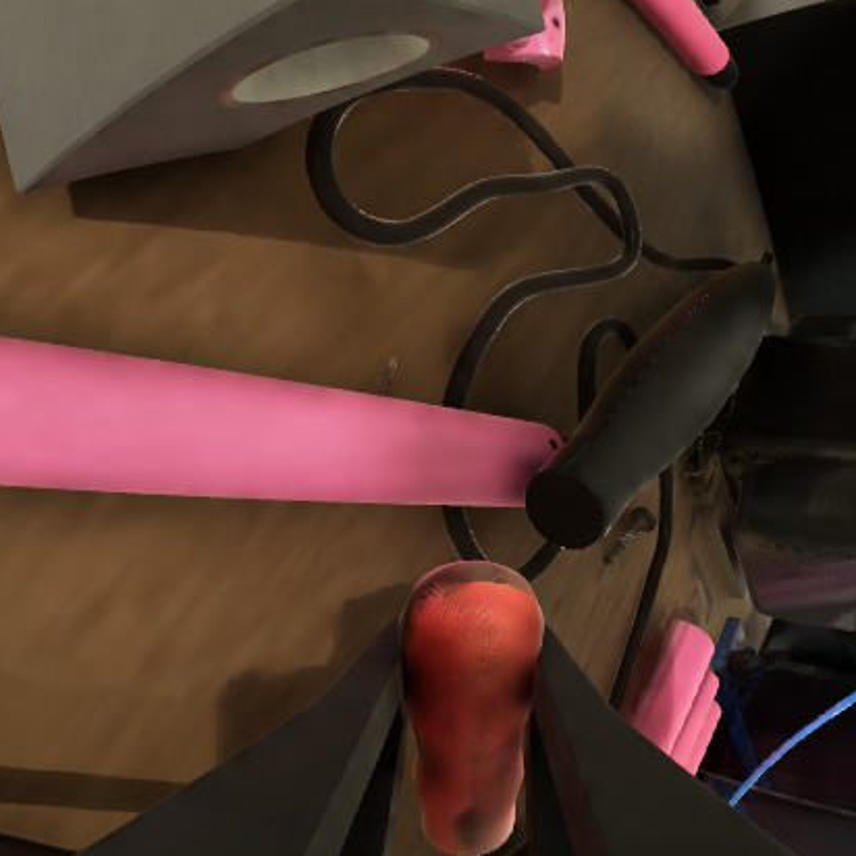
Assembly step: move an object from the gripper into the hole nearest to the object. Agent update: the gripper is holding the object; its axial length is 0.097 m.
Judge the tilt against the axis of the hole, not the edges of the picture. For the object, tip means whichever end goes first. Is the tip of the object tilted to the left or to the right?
The tip is tilted to the right.
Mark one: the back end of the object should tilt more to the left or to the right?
right
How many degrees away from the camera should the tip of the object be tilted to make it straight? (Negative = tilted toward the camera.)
4.5°
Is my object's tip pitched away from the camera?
No.
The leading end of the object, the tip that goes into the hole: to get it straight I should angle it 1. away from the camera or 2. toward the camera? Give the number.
1
